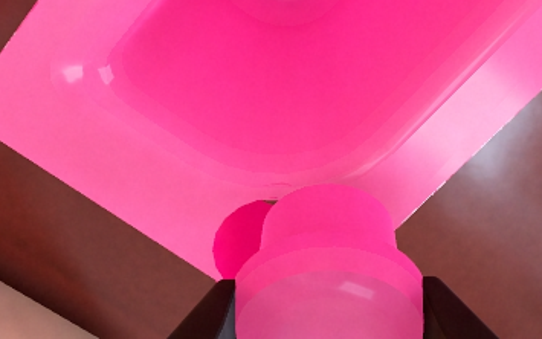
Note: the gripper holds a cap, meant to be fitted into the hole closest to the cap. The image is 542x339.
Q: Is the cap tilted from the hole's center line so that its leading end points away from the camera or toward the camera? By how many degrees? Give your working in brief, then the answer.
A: Leading end at (328, 233)
20 mm back along its center line: (329, 336)
If it were straight, that would be at (329, 321)
The difference has a component of 16.5 px away from the camera
At about 5.51 px/mm, that's 16.5 / 5.51 = 3.0 mm
Its tail end leans asin(3.0 / 20) = 9° that way, so its leading end points toward the camera
Answer: 9° toward
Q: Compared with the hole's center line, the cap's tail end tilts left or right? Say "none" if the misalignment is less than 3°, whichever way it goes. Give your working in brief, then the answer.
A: Leading end at (328, 233)
20 mm back along its center line: (329, 336)
If it were straight, that would be at (329, 321)
The difference has a component of 1.2 px right
At about 7.01 px/mm, that's 1.2 / 7.01 = 0.2 mm
Its tail end leans asin(0.2 / 20) = 1° that way, so its leading end points left
Answer: none
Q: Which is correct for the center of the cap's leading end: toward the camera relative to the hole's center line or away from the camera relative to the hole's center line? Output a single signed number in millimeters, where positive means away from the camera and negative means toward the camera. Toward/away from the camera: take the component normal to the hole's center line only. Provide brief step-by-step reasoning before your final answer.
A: Leading end at (328, 233), hole at (280, 252)
Gap along the axis ≈ 6.4 mm
Pushed straight in, it lands at (327, 211)
Its miss has a component of 42.5 px toward the camera
Scale that way ≈ 4.7 px/mm
Offset = 42.5 / 4.7 = 9.0 mm
Answer: -9.0
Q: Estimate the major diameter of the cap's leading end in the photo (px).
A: 132
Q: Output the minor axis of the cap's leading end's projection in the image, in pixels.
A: 96
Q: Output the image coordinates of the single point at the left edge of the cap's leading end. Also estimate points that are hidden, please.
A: (262, 232)
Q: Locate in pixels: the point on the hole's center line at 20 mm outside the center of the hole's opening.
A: (272, 335)
